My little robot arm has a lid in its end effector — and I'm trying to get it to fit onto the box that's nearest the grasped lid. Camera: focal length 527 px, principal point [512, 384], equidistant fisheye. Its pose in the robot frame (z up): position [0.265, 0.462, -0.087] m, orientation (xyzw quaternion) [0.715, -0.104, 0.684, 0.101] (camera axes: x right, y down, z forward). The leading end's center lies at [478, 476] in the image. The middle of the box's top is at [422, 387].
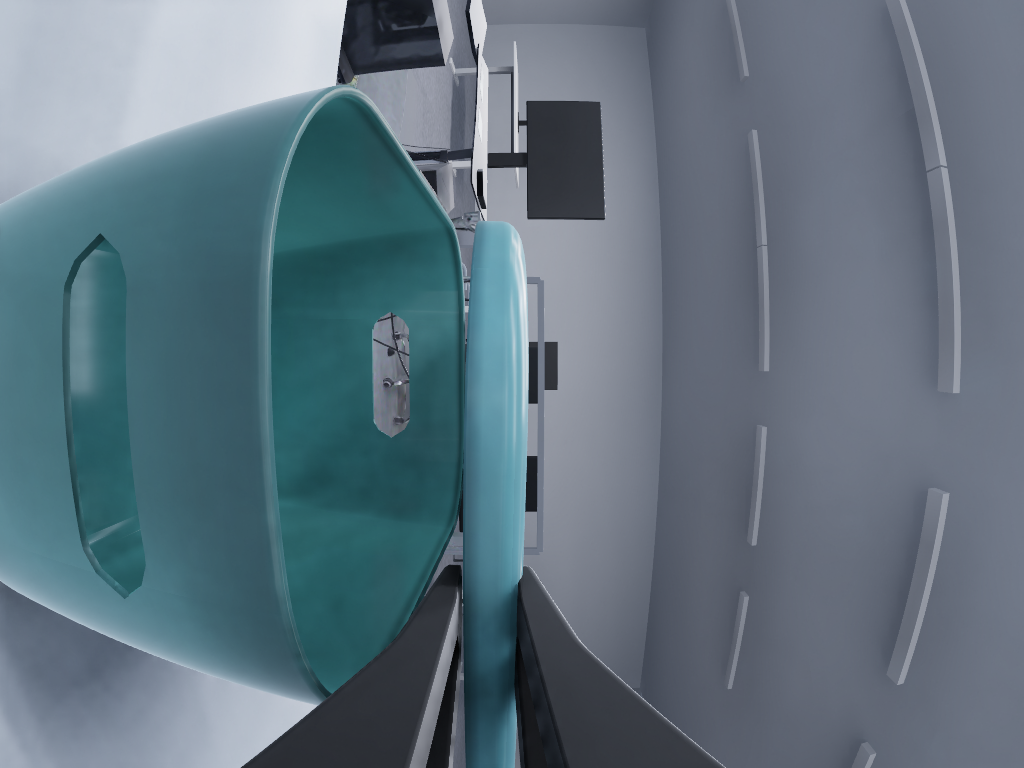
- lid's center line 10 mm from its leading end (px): [501, 477]
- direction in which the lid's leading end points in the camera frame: [-1.00, -0.02, -0.04]

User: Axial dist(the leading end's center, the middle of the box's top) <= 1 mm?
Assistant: no
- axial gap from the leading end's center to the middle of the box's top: 20 mm
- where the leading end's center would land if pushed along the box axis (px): [430, 475]
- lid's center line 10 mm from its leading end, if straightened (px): [501, 477]
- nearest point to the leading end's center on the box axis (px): [474, 387]

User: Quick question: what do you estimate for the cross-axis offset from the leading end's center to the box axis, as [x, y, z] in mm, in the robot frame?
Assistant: [-2.5, 40.0, 0.0]

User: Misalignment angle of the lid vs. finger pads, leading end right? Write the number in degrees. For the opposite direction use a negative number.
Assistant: -90

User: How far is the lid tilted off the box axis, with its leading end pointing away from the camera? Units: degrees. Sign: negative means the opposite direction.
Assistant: -5

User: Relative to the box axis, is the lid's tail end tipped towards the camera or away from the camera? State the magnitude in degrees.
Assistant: away, 5 deg

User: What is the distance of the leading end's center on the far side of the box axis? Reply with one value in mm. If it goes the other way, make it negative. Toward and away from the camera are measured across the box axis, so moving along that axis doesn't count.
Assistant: 17

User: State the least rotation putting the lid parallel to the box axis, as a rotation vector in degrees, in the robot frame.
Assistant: [-3, -4, 0]

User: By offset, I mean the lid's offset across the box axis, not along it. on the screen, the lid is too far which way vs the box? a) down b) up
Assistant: a

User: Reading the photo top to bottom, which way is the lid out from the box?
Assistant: Toward the bottom
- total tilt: 5 deg
